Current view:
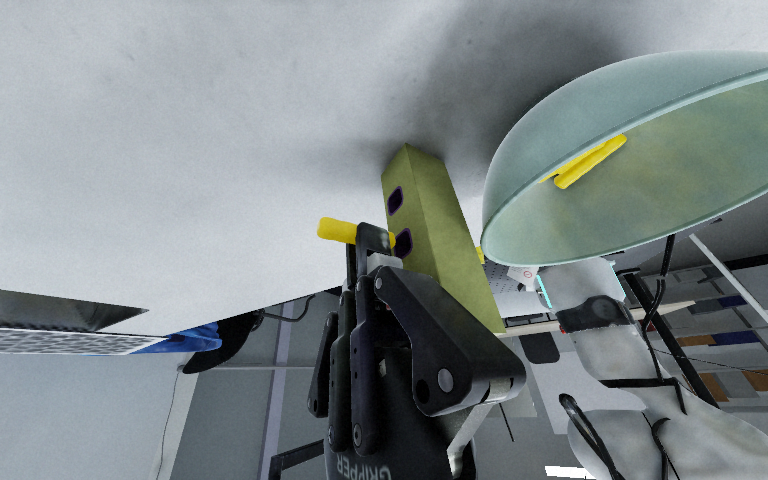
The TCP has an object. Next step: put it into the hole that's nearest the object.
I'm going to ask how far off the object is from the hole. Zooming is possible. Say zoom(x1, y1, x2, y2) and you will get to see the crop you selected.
zoom(330, 190, 450, 310)
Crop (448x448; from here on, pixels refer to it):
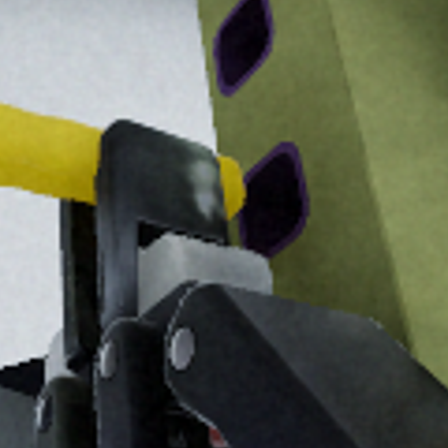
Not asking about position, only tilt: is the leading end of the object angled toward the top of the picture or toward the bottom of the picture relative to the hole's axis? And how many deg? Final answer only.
Up, 1°
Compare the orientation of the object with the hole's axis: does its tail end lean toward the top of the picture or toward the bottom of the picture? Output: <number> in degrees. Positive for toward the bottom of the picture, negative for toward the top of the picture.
1
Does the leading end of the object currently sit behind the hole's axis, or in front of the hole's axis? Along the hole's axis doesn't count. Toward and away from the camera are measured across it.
Behind
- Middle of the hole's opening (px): [270, 203]
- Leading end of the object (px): [232, 195]
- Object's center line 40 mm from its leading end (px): [32, 151]
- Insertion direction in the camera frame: [0.84, 0.21, 0.49]
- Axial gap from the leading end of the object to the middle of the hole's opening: 6.9 mm
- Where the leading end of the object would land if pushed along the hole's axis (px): [262, 202]
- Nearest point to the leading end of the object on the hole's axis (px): [240, 196]
